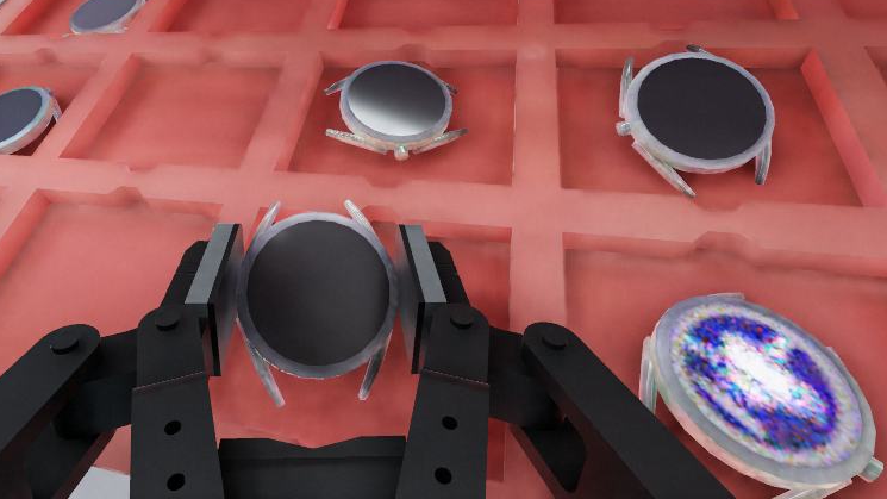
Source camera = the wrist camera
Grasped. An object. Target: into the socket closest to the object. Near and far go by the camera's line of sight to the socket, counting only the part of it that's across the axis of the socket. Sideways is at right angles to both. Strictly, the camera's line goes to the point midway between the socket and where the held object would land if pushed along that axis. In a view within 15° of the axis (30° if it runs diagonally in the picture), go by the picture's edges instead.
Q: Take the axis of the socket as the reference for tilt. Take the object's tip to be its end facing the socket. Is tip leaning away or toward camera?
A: away
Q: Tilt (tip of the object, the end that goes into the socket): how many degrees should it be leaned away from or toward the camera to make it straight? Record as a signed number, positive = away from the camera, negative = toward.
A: -22°
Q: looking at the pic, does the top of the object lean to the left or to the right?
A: right
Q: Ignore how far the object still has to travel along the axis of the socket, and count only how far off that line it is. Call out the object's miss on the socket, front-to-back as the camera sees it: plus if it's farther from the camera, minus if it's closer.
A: +6.2 mm
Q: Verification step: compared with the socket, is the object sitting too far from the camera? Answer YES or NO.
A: YES
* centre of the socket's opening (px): (356, 315)
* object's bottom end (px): (316, 295)
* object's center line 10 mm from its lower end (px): (319, 289)
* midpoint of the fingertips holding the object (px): (319, 259)
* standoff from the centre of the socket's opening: 12.2 mm
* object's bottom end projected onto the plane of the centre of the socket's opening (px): (325, 311)
